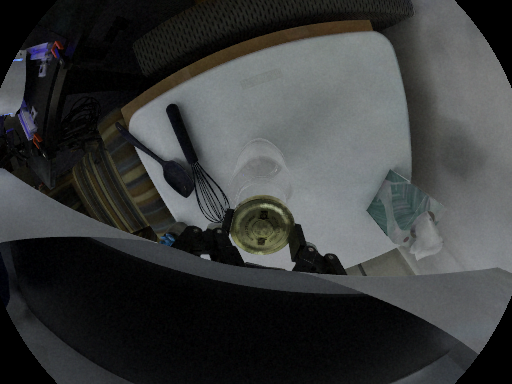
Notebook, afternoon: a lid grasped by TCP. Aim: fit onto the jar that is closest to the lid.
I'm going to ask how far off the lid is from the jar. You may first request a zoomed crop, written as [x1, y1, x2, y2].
[220, 140, 330, 250]
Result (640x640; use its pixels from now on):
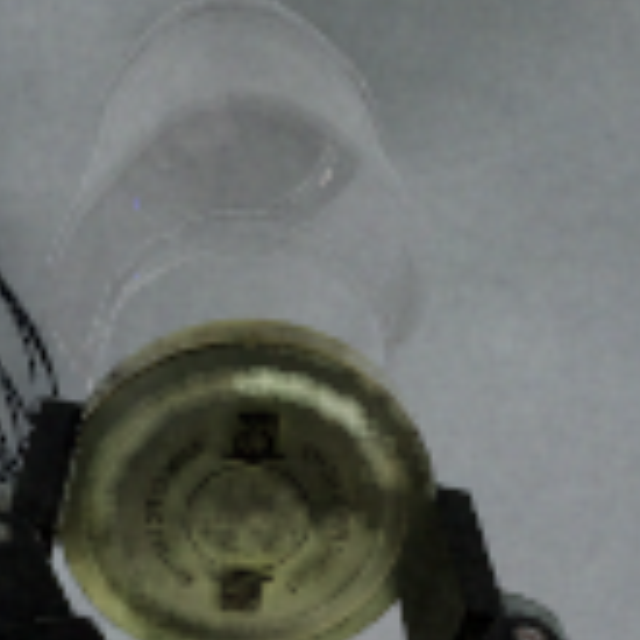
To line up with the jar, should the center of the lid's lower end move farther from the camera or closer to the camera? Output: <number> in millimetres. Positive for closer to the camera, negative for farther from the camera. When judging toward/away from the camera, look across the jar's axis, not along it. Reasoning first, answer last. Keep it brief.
Leading end at (244, 489), jar at (242, 386)
Gap along the axis ≈ 21.6 mm
Pushed straight on, it lands at (242, 423)
Its miss has a component of 37.5 px farther from the camera
Scale that way ≈ 4.4 px/mm
Offset = 37.5 / 4.4 = 8.5 mm
So: +8.5
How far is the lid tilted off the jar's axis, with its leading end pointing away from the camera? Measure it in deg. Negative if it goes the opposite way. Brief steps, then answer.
If it were straight, the lid would be seen about 36° from end-on
It's seen about 29° from end-on
Its rear end leans 36 - 29 = 7° closer to the camera, so its leading end points farther from the camera
So: +7
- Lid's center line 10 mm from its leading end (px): (246, 518)
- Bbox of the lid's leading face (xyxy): [60, 316, 426, 637]
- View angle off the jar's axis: 31°
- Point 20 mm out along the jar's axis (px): (244, 444)
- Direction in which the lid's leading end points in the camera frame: [-0.01, -0.33, 0.94]
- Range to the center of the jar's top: 21.1 cm
